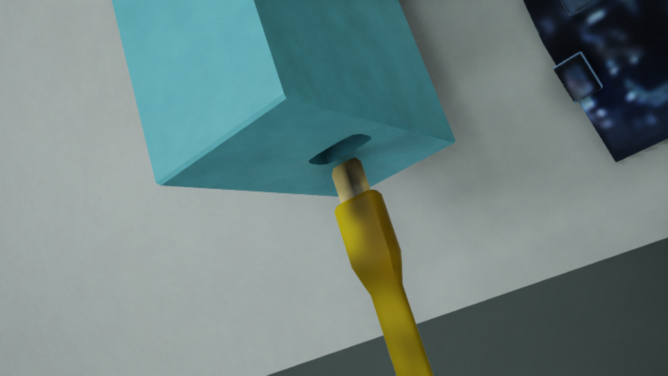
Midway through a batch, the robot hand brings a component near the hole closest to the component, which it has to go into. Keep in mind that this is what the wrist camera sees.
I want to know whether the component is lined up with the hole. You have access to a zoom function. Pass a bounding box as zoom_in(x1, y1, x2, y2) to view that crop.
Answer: zoom_in(190, 86, 480, 376)
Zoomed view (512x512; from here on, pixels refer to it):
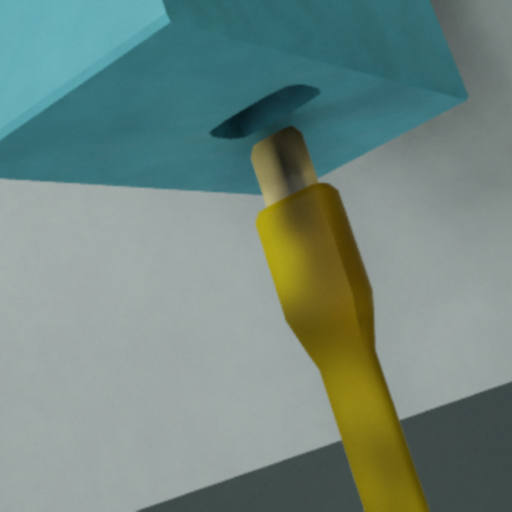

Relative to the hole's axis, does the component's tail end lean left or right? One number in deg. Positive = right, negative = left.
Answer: -1

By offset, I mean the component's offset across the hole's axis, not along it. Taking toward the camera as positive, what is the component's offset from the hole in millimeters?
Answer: -4.8 mm

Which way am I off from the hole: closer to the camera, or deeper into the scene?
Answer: Deeper into the scene.

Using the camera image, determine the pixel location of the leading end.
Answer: (273, 137)

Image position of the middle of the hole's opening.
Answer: (264, 112)

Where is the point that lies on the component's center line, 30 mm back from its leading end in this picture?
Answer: (366, 420)

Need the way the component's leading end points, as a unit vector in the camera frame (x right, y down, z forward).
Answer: [-0.29, -0.91, 0.28]

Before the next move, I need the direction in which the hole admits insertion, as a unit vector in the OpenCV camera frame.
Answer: [-0.30, -0.91, 0.28]

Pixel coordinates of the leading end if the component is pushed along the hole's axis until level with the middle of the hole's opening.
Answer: (270, 127)

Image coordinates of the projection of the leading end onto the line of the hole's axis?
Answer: (268, 123)
